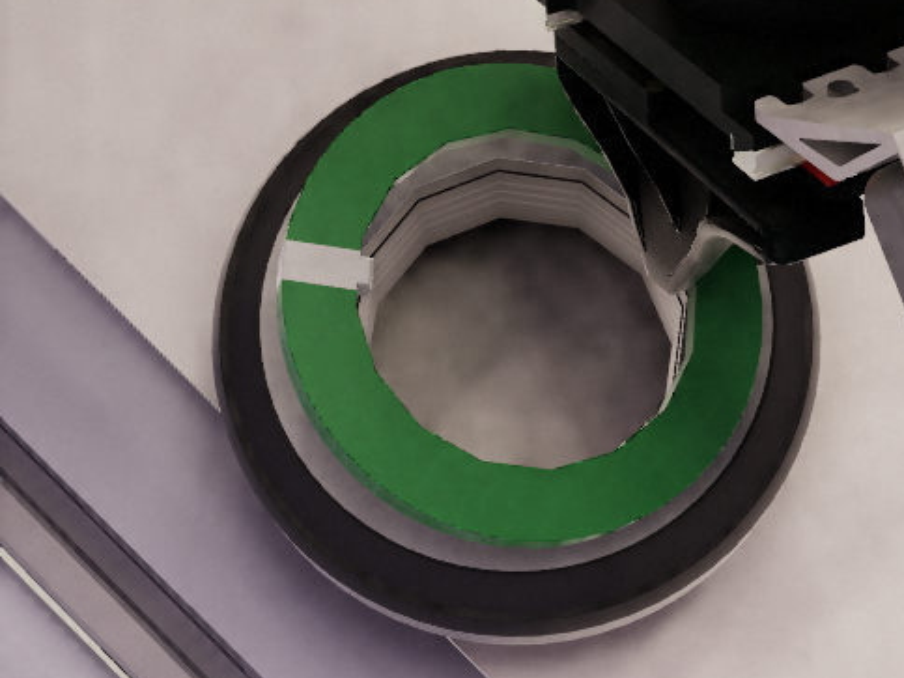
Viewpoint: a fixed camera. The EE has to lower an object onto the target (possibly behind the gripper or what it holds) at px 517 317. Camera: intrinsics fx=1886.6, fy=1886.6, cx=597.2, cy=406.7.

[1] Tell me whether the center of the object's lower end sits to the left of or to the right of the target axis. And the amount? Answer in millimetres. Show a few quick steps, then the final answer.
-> Lower end at [519, 308], target at [517, 317]
Gap along the axis ≈ 18.0 mm
Pushed straight on, it lands at [520, 327]
Its miss has a component of 2.8 px to the right
Scale that way ≈ 3.77 px/mm
Offset = 2.8 / 3.77 = 0.7 mm
So: 0.7 mm right
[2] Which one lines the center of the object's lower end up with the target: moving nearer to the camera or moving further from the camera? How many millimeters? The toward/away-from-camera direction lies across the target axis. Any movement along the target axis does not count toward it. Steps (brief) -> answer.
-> Lower end at [519, 308], target at [517, 317]
Gap along the axis ≈ 18.0 mm
Pushed straight on, it lands at [520, 327]
Its miss has a component of 10.2 px nearer to the camera
Scale that way ≈ 3.63 px/mm
Offset = 10.2 / 3.63 = 2.8 mm
So: 2.8 mm further
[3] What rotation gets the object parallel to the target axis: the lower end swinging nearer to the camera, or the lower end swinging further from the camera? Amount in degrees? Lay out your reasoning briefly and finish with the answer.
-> Lower end at [519, 308]
10 mm back along its center line: [529, 297]
If it were straight, that would be at [519, 296]
The difference has a component of 0.9 px nearer to the camera
At about 3.82 px/mm, that's 0.9 / 3.82 = 0.2 mm
Its tail end leans asin(0.2 / 10) = 1° that way, so its lower end points further from the camera
So: 1° nearer
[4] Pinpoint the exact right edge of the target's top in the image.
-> [781, 309]
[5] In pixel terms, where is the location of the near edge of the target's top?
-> [525, 580]
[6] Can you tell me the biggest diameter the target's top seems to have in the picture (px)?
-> 528
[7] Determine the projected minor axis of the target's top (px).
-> 505
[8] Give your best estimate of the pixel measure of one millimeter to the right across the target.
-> 3.8
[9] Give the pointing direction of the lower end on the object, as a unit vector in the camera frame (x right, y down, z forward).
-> [-0.28, 0.21, 0.94]
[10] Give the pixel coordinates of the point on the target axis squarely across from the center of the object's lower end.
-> [516, 297]
